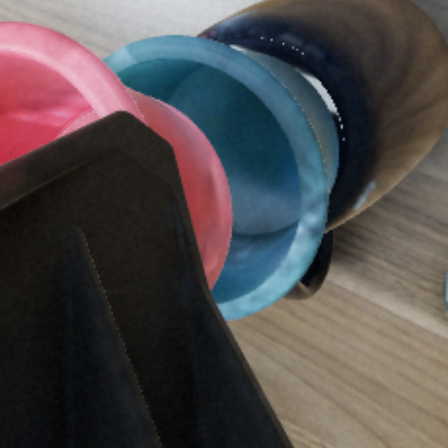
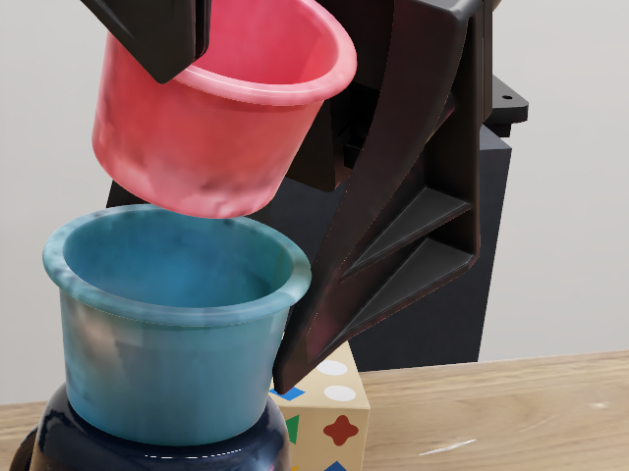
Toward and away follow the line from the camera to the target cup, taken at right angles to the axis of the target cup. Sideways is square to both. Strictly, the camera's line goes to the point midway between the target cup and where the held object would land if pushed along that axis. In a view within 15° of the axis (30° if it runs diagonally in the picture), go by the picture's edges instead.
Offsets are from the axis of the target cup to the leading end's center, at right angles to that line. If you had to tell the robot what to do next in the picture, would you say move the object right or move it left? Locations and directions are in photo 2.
I'd say move it right.
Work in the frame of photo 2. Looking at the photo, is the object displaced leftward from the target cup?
Yes
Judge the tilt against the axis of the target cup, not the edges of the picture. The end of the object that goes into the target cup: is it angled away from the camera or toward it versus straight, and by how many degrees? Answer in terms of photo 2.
Away from the camera, 10°
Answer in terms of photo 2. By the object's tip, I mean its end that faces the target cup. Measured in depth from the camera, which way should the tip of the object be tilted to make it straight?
Toward the camera
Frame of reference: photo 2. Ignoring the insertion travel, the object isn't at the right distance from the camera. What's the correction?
Move it farther from the camera.
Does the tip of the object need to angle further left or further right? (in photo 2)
Further right
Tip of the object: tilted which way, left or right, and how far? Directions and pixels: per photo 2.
11° to the left
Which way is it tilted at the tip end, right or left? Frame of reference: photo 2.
left
